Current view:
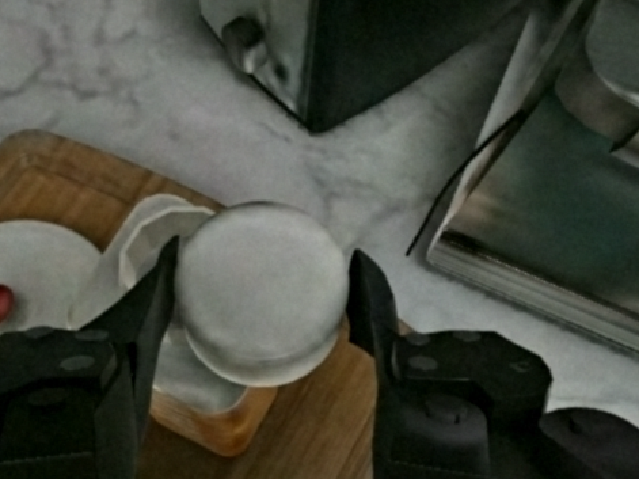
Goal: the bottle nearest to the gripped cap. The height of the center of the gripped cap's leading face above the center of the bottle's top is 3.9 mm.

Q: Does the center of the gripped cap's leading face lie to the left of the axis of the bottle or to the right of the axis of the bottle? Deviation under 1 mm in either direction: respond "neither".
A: Right

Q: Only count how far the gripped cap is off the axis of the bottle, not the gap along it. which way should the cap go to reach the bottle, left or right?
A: left

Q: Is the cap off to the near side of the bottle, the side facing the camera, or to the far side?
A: near

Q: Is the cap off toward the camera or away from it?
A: toward
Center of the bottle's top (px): (185, 266)
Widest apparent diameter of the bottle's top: 135 px
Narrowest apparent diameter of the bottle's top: 123 px
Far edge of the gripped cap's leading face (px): (252, 235)
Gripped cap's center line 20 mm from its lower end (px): (263, 281)
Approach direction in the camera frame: [-0.04, 0.31, 0.95]
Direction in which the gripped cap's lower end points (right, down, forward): [-0.03, 0.31, 0.95]
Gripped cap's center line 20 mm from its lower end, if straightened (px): (264, 282)
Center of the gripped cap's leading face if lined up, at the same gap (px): (184, 260)
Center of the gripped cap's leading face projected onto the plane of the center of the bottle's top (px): (262, 313)
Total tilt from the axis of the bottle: 1°
